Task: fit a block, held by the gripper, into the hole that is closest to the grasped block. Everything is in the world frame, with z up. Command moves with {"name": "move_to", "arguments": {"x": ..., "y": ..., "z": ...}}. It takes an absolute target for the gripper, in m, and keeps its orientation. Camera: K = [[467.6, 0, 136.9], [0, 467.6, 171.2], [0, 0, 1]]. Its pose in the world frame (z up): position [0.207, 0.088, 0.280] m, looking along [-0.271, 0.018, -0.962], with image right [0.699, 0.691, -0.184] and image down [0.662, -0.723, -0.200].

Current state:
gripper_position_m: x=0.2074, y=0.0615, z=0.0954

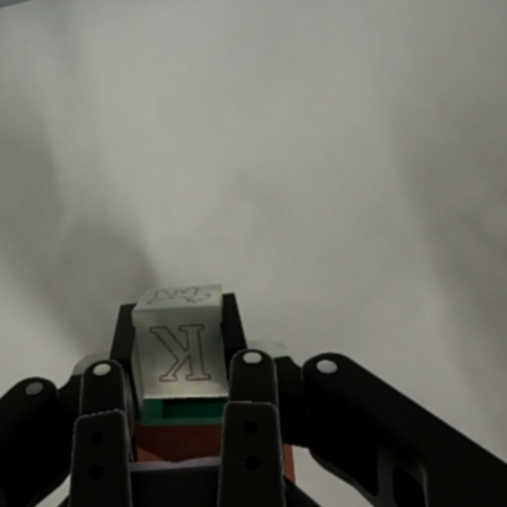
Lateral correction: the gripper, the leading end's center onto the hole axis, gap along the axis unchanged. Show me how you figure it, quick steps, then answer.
Now at x=0.2074, y=0.0615, z=0.0954
Move by x=-0.0035, y=0.0021, z=-0.0095
x: 0.2074 - 0.0035 = 0.2039
y: 0.0615 + 0.0021 = 0.0636
z: 0.0954 - 0.0095 = 0.0859
Final answer: {"name": "move_to", "arguments": {"x": 0.2039, "y": 0.0636, "z": 0.0859}}

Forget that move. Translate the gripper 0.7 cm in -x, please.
{"name": "move_to", "arguments": {"x": 0.2004, "y": 0.0615, "z": 0.0954}}
